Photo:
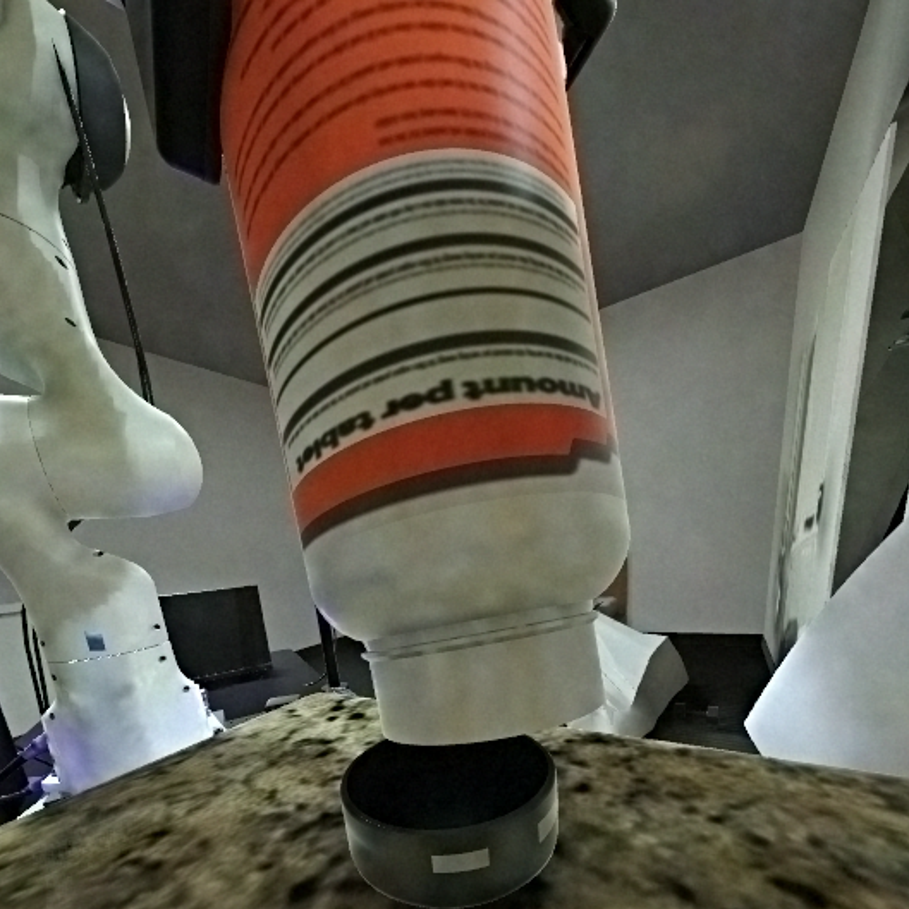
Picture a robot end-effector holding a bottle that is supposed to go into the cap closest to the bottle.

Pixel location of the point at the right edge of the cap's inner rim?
[546, 757]
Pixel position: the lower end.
[490, 710]
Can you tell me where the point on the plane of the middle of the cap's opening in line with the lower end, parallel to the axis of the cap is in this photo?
[495, 773]
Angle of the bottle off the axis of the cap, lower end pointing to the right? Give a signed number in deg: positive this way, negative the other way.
5
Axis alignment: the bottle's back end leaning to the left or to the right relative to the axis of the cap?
Left
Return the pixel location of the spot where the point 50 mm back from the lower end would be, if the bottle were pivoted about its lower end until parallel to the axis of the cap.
[464, 376]
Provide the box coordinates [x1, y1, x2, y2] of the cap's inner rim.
[347, 724, 548, 829]
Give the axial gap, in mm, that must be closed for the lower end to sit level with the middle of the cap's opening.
12.0 mm
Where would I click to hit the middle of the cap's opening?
[446, 765]
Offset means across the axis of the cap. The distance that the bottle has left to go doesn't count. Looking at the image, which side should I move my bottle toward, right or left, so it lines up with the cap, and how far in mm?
Left, 8.7 mm
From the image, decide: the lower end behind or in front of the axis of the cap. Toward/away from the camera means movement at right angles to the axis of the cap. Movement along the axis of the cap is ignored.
In front
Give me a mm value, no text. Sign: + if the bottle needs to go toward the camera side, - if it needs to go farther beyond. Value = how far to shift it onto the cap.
-4.4
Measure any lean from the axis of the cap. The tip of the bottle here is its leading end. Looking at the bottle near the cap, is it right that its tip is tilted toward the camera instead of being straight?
Yes
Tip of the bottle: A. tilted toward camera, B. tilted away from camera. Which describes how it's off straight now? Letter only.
A
